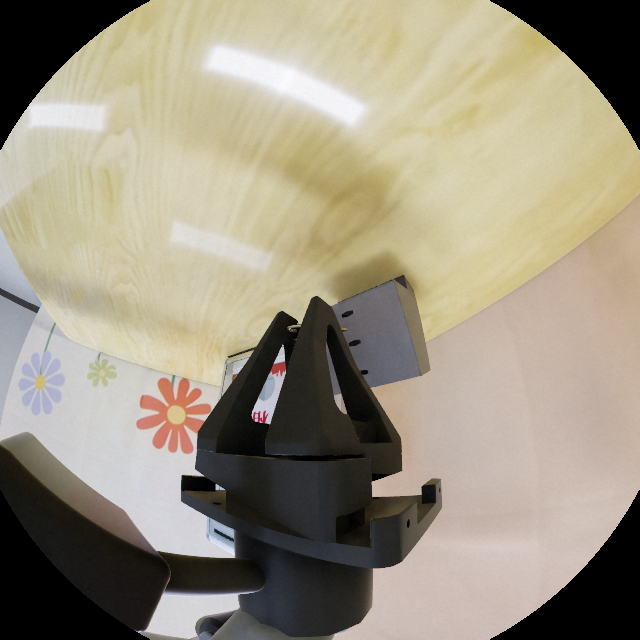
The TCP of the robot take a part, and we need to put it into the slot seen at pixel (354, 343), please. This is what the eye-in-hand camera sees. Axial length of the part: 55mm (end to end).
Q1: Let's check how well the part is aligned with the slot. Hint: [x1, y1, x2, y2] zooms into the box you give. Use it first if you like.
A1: [300, 260, 400, 360]
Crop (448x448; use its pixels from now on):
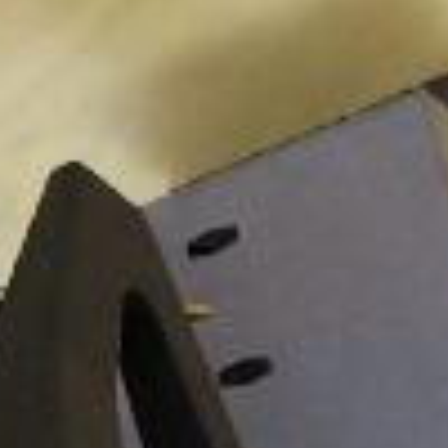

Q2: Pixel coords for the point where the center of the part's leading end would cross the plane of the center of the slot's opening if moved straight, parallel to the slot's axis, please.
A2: (265, 319)

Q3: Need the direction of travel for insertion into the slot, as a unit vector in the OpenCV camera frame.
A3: [0.58, 0.08, 0.81]

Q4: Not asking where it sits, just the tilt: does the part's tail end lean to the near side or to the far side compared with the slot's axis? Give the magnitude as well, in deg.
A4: Hard to tell from this view: probably between 15 deg to the near side and 27 deg to the far side. A closer look or another angle would help.

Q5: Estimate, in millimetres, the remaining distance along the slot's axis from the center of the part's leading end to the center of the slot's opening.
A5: 19.7 mm

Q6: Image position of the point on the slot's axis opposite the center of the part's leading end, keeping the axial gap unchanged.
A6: (182, 372)

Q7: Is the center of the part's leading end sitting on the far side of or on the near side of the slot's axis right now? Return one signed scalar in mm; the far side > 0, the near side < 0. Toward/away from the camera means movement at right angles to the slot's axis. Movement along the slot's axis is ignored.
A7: -3.3

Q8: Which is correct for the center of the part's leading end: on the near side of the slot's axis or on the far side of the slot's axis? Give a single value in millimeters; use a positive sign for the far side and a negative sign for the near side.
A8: -3.3

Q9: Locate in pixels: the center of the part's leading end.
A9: (205, 313)

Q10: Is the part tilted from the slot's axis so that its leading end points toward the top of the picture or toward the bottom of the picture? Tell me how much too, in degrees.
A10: Unclear from this view: probably between 35 deg up and 2 deg down. I'd look again from closer, or from another side.
